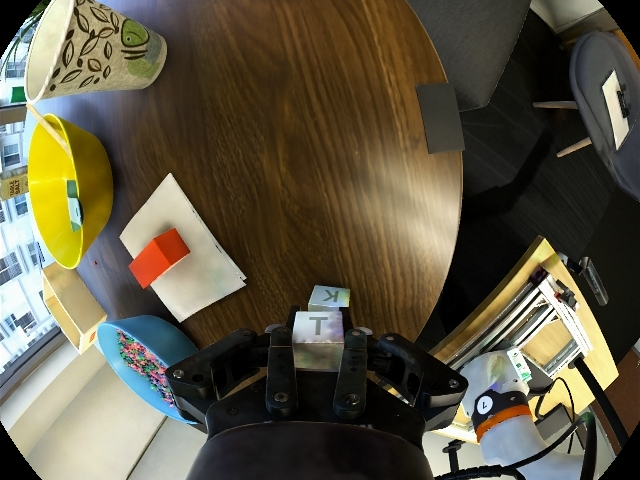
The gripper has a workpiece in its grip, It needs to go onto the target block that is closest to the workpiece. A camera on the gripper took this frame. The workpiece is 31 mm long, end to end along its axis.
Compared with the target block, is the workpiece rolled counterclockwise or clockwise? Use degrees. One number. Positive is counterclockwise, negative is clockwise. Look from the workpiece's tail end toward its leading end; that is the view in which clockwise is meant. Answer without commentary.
3

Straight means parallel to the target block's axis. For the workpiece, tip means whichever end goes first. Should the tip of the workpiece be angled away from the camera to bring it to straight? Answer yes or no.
no

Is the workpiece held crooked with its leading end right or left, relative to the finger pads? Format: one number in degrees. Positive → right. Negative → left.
0

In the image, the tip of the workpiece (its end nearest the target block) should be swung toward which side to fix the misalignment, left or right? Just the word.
right

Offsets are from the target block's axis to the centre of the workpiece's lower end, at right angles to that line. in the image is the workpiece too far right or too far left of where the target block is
too far left

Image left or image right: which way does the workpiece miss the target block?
Image left

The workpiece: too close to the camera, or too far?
Too close

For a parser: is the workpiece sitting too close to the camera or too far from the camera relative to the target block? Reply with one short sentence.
It is too close to the camera.

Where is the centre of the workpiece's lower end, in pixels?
(319, 328)

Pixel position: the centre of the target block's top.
(326, 321)

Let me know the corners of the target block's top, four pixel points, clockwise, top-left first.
(307, 303), (348, 308), (344, 338), (307, 333)

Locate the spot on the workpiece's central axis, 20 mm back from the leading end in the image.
(318, 348)

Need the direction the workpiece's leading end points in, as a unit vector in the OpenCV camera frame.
[0.03, -0.33, 0.95]

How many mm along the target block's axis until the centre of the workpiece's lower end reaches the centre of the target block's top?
19.8 mm

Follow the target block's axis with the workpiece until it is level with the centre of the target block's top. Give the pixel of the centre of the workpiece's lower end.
(323, 311)
